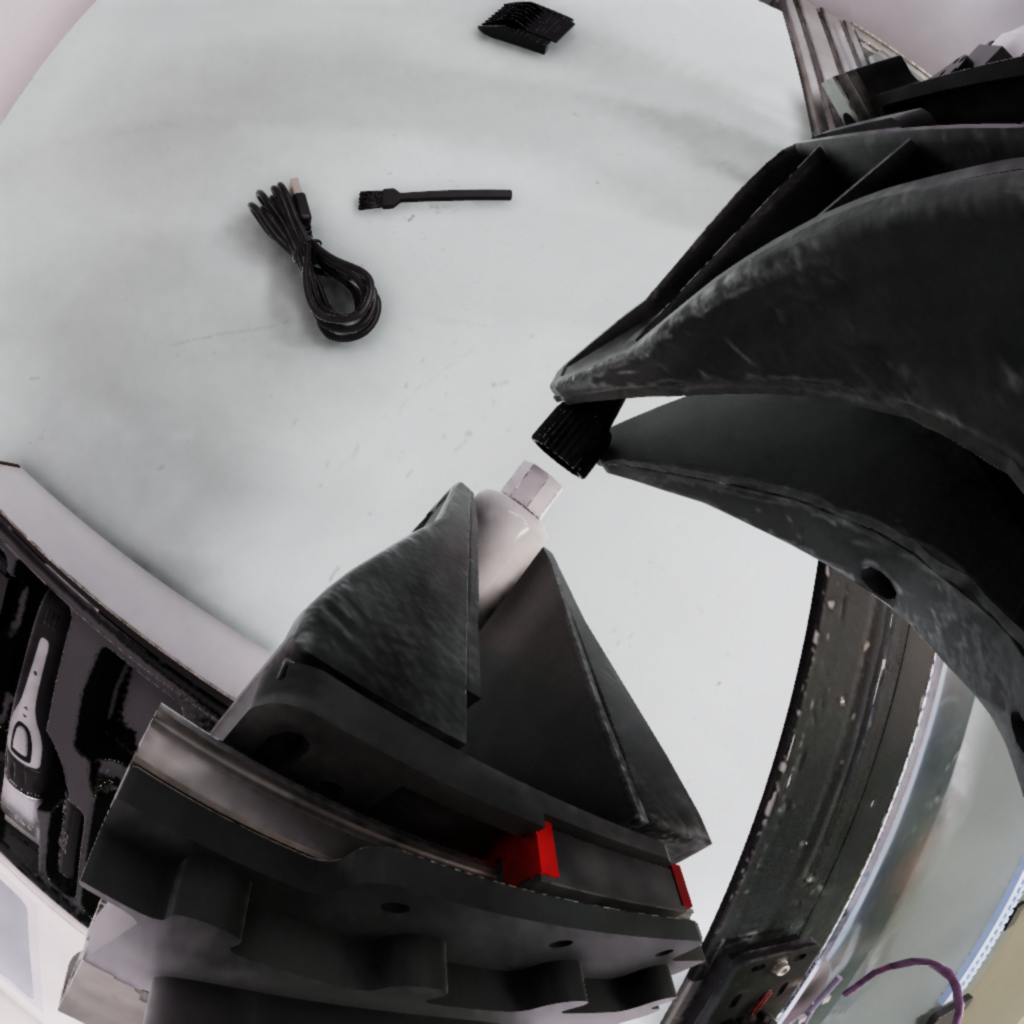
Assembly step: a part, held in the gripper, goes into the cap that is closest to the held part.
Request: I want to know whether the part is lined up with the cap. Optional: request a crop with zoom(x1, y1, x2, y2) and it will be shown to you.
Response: zoom(460, 420, 650, 610)
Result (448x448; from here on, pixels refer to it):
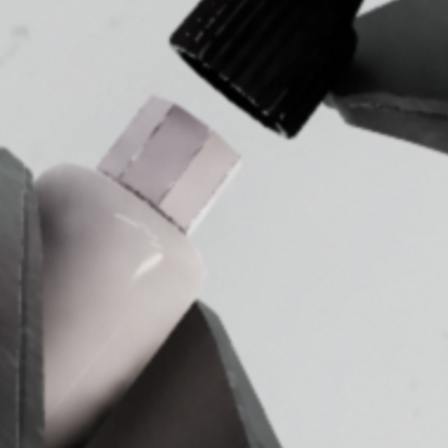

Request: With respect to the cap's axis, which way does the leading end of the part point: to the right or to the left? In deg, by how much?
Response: Left, 2°

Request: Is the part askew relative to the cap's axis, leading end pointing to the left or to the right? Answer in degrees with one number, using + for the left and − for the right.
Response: 2

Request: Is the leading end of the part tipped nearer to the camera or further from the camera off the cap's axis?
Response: Further

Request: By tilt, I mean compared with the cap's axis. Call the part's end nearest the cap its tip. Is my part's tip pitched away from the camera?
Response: Yes.

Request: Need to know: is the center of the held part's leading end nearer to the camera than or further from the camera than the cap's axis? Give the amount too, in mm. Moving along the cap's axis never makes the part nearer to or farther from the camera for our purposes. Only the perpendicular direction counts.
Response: Can't tell exactly from this view: somewhere between 5.0 mm nearer and 5.0 mm further. A closer look or another angle would help.
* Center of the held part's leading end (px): [196, 130]
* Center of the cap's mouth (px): [229, 91]
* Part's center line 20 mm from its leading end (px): [78, 288]
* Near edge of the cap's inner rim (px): [233, 85]
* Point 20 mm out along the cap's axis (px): [103, 248]
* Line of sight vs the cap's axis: 84°
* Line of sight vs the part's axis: 79°
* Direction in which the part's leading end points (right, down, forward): [0.60, -0.80, 0.09]
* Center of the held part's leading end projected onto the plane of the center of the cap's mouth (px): [226, 93]
